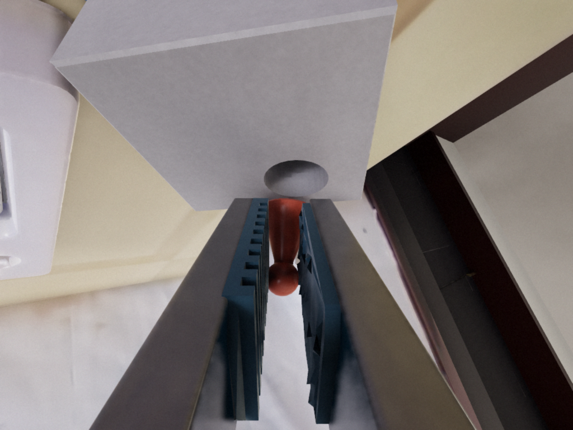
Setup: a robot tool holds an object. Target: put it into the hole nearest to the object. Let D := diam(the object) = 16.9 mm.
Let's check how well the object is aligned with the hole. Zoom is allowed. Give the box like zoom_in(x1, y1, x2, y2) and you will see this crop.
zoom_in(120, 80, 360, 320)
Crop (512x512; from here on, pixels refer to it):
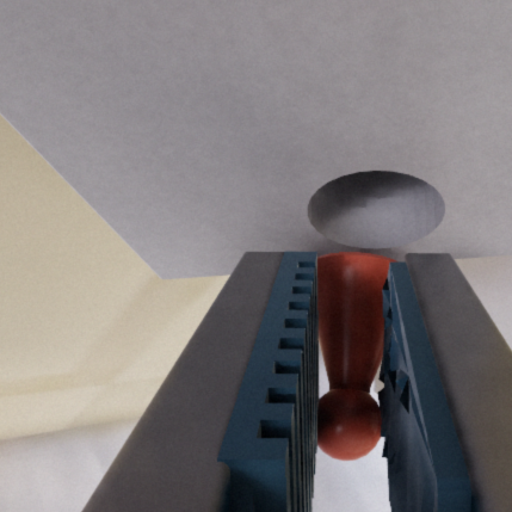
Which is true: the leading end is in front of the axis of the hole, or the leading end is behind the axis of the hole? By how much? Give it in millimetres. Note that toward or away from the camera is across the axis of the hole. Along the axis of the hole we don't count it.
Behind, 9.1 mm
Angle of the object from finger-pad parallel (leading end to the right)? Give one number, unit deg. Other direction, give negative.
4.4
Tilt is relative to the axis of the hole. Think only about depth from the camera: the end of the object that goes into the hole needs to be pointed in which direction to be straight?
Away from the camera
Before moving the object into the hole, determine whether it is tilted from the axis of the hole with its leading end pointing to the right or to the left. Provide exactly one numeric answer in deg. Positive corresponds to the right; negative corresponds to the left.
4.3
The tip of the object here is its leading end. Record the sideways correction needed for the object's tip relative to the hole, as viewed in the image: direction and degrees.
Left, 4.3°
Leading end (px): (358, 274)
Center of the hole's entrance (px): (376, 213)
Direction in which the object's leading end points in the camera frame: [0.08, -0.93, 0.36]
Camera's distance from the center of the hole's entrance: 8.0 cm
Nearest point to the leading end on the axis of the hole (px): (376, 242)
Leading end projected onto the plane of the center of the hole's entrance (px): (358, 248)
